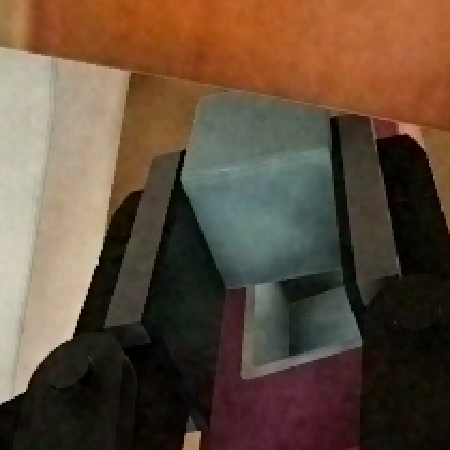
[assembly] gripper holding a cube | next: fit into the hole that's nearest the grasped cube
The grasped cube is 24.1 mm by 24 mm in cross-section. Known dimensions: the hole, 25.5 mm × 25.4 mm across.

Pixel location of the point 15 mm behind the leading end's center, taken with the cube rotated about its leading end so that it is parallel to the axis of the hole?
(258, 167)
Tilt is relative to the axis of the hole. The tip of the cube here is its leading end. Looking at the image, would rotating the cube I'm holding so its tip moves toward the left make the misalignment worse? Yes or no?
Yes
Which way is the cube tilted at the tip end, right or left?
Left
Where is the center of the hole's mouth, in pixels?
(320, 284)
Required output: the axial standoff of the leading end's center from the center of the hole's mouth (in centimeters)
0.72 cm
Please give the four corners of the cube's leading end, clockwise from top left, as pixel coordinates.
(236, 198), (356, 173), (367, 267), (225, 293)
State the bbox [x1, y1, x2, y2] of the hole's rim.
[251, 210, 400, 369]
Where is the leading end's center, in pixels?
(295, 229)
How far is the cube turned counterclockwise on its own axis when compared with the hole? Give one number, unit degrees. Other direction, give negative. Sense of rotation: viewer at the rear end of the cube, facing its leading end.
-0.3
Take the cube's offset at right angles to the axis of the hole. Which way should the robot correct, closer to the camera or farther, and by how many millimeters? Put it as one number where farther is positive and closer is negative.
-6.8 mm
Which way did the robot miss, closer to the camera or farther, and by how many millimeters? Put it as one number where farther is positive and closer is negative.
+6.8 mm
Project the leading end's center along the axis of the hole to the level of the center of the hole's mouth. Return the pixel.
(312, 257)
